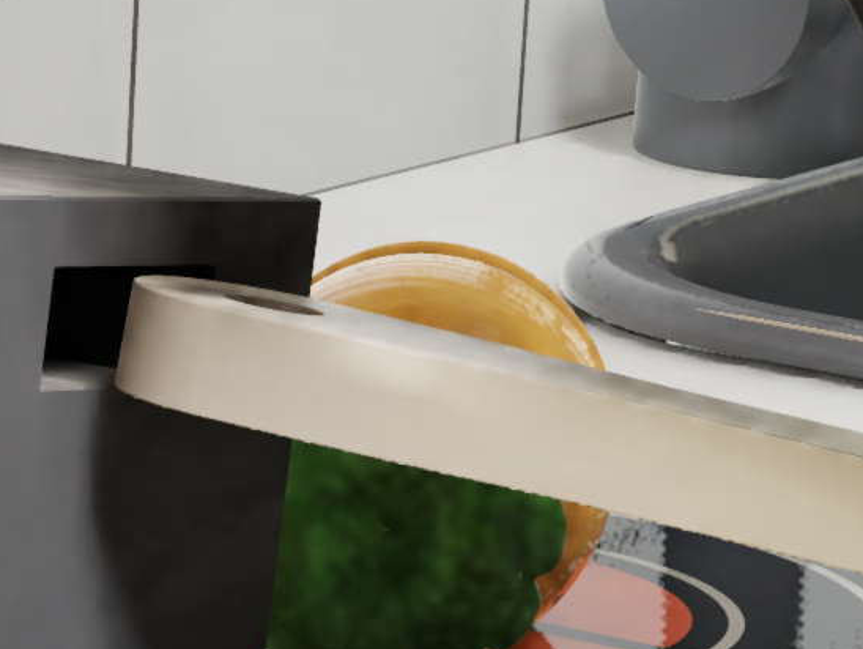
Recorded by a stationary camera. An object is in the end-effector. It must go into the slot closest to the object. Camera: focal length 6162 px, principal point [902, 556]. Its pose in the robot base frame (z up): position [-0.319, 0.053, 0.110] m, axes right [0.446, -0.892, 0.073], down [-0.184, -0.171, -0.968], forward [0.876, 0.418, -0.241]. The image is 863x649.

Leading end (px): [139, 327]
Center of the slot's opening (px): [129, 327]
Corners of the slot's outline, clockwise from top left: [54, 266], [215, 264], [200, 384], [39, 391]
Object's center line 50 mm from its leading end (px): [764, 480]
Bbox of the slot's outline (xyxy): [39, 264, 215, 391]
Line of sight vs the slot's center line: 58°
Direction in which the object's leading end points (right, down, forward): [-0.92, -0.23, 0.32]
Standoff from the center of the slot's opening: 1 mm
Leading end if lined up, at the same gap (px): [140, 329]
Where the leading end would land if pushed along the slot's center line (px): [129, 325]

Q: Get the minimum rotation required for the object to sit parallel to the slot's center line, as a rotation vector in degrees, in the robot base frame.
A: [-4, 0, -5]

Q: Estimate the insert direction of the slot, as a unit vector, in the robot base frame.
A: [0.00, 1.00, 0.00]

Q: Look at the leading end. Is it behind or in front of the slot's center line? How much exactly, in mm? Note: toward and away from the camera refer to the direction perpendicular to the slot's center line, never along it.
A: 0 mm

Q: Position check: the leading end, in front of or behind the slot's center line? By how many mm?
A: 0 mm

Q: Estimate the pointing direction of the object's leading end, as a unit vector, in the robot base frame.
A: [-0.09, 0.99, 0.08]

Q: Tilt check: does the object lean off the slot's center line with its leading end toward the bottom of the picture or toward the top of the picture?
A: Up

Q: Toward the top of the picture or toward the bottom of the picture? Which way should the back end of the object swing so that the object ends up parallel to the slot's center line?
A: Up

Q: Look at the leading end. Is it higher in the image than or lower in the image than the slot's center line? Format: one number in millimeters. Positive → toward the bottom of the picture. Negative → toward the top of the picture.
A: 0

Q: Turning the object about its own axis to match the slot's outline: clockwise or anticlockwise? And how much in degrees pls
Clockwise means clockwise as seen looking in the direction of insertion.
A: Anticlockwise, 1°

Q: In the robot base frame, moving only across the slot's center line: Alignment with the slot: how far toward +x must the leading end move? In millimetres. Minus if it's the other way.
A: 0

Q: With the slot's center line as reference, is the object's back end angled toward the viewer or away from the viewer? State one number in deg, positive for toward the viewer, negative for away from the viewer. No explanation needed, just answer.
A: -6

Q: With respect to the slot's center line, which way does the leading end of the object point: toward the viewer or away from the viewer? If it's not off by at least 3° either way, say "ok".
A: Toward
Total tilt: 7°
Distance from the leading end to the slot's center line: 0 mm
